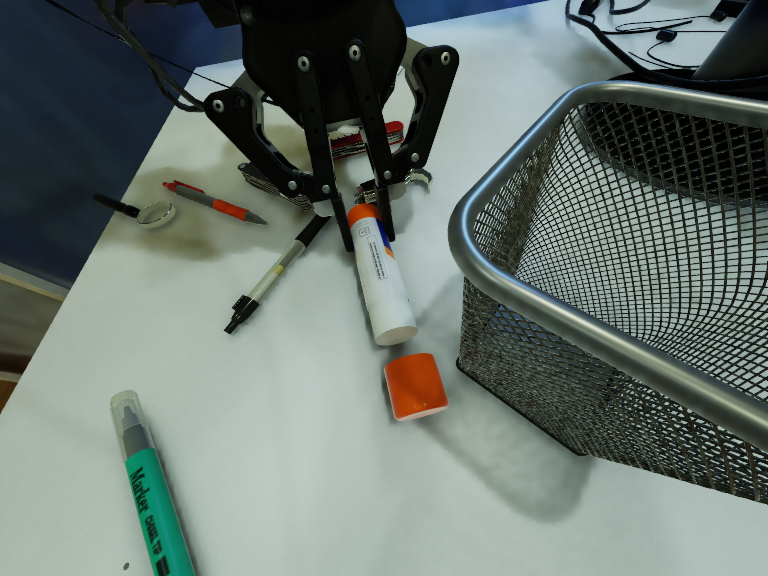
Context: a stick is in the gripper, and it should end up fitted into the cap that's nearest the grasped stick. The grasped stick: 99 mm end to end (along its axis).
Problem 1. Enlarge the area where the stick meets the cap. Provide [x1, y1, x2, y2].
[330, 230, 520, 420]
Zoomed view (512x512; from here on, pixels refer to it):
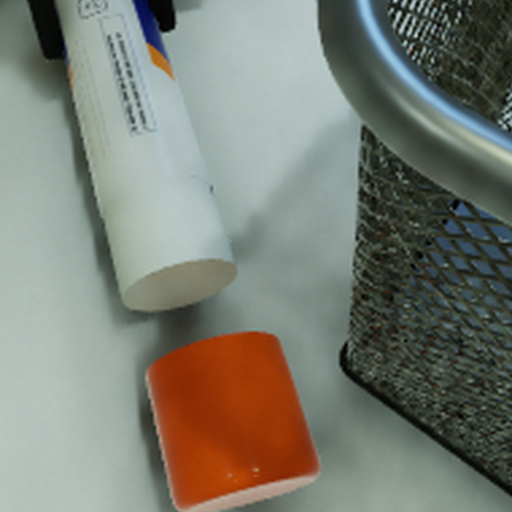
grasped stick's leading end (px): (180, 286)
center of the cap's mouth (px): (212, 358)
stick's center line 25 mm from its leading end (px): (152, 185)
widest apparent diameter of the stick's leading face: 119 px
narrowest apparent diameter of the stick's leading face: 43 px
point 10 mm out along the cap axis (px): (199, 311)
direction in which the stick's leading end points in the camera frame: [0.23, 0.82, -0.52]
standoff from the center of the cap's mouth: 15.6 mm
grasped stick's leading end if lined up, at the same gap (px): (192, 286)
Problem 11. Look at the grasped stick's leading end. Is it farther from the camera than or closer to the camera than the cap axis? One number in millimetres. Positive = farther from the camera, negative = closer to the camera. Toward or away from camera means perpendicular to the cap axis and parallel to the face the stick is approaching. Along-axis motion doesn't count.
-1.8
